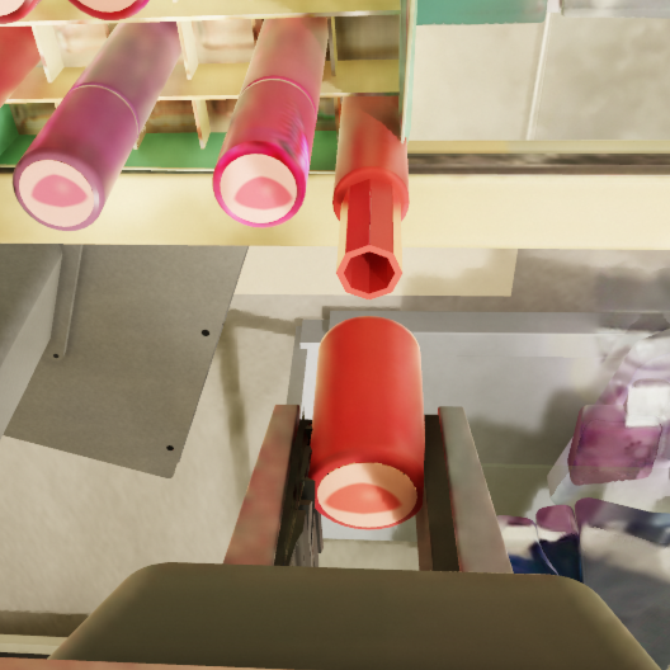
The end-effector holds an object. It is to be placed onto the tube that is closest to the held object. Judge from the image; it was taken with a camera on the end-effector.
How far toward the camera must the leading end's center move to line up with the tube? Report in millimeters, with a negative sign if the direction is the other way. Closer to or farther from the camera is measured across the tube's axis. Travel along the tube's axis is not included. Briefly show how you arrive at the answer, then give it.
Leading end at (368, 354), tube at (369, 273)
Gap along the axis ≈ 28.9 mm
Pushed straight on, it lands at (370, 258)
Its miss has a component of 15.0 px toward the camera
Scale that way ≈ 4.3 px/mm
Offset = 15.0 / 4.3 = 3.5 mm
Final answer: -3.5

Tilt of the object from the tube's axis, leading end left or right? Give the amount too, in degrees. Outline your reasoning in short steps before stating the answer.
Leading end at (368, 354)
30 mm back along its center line: (366, 495)
If it were straight, that would be at (366, 493)
The difference has a component of 0.7 px right
At about 7.23 px/mm, that's 0.7 / 7.23 = 0.1 mm
Its rear end leans asin(0.1 / 30) = 0° that way
Final answer: 0°

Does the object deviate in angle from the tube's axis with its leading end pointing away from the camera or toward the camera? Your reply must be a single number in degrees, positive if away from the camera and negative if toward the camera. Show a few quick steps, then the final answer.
Leading end at (368, 354)
30 mm back along its center line: (366, 495)
If it were straight, that would be at (366, 493)
The difference has a component of 1.6 px away from the camera
At about 4.71 px/mm, that's 1.6 / 4.71 = 0.3 mm
Its rear end leans asin(0.3 / 30) = 1° that way, so its leading end points toward the camera
Final answer: -1

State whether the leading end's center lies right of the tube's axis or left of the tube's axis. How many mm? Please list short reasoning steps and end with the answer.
Leading end at (368, 354), tube at (369, 273)
Gap along the axis ≈ 28.9 mm
Pushed straight on, it lands at (370, 258)
Its miss has a component of 1.5 px right
Scale that way ≈ 5.16 px/mm
Offset = 1.5 / 5.16 = 0.3 mm
Final answer: 0.3 mm right
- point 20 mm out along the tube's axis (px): (367, 337)
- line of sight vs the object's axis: 41°
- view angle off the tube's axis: 34°
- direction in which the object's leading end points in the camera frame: [0.08, -0.66, 0.75]
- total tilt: 1°
